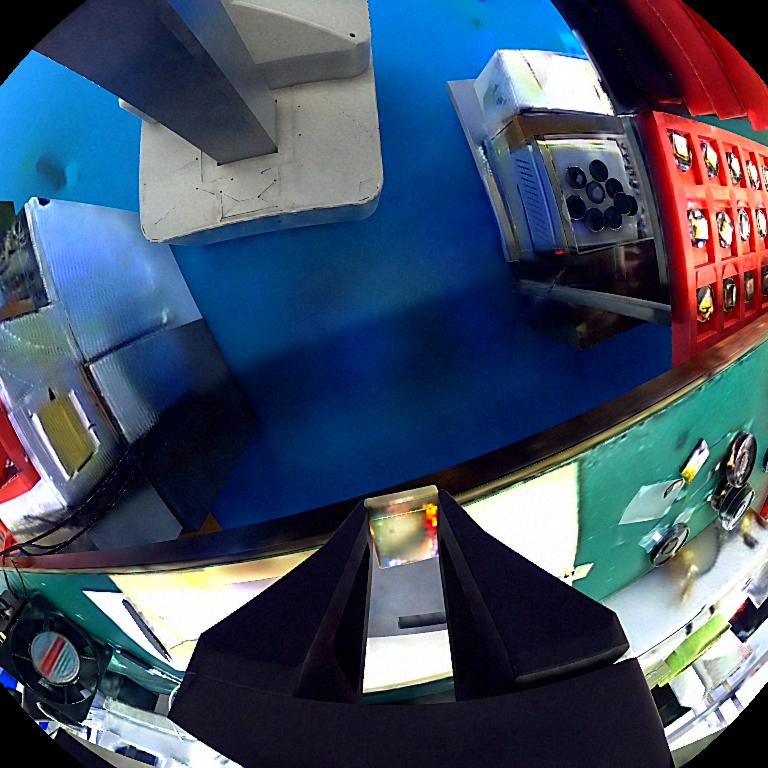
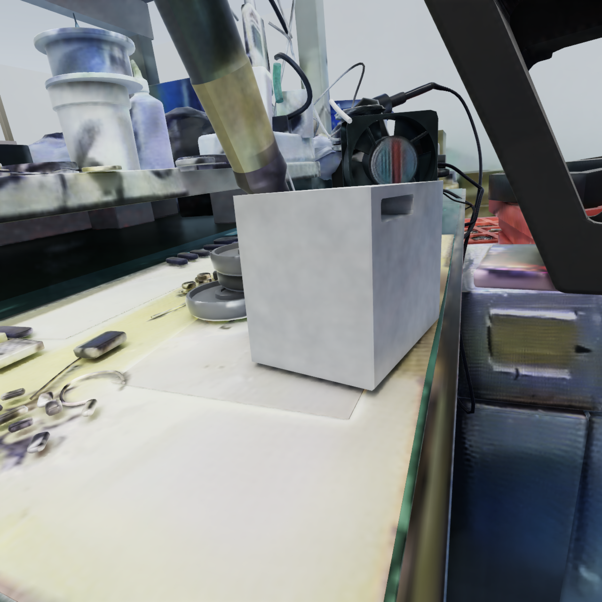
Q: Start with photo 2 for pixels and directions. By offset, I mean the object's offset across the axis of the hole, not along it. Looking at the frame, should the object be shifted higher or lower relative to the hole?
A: Higher
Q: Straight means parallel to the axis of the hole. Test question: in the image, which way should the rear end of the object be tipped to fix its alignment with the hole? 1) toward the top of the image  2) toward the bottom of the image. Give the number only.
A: 2
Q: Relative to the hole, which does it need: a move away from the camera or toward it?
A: toward
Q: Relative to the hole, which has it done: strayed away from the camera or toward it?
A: away
